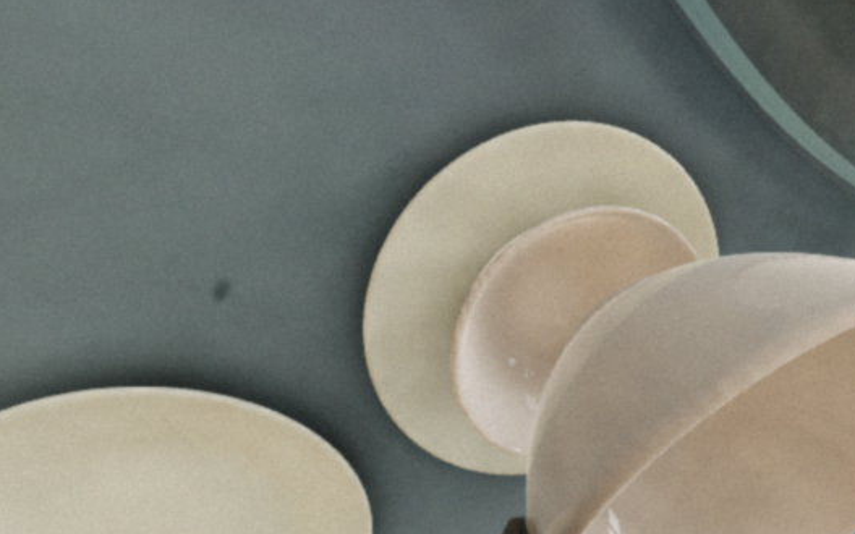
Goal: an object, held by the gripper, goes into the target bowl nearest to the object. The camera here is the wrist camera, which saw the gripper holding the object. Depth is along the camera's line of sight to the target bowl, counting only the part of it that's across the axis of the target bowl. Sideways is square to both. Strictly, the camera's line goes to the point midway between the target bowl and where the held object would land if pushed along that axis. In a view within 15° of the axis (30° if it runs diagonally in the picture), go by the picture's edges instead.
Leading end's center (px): [636, 347]
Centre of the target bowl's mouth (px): [590, 348]
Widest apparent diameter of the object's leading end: 176 px
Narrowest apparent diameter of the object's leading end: 106 px
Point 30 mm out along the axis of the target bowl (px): [630, 388]
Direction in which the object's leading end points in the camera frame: [-0.35, -0.57, 0.74]
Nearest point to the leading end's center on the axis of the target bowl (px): [649, 408]
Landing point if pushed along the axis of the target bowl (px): [575, 296]
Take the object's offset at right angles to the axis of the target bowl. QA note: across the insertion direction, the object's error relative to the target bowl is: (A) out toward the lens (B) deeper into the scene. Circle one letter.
A
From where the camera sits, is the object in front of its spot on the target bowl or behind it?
in front
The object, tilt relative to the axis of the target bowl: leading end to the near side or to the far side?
Near side
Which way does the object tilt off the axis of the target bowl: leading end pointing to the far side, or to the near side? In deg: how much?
Near side, 10°
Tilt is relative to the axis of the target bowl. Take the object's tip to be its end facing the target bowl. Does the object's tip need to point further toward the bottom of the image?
Yes
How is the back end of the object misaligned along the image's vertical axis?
Tilted down
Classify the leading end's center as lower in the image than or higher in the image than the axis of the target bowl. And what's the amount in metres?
Higher, 0.0108 m
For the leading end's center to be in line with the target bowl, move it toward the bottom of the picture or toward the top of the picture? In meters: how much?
Down, 0.0108 m
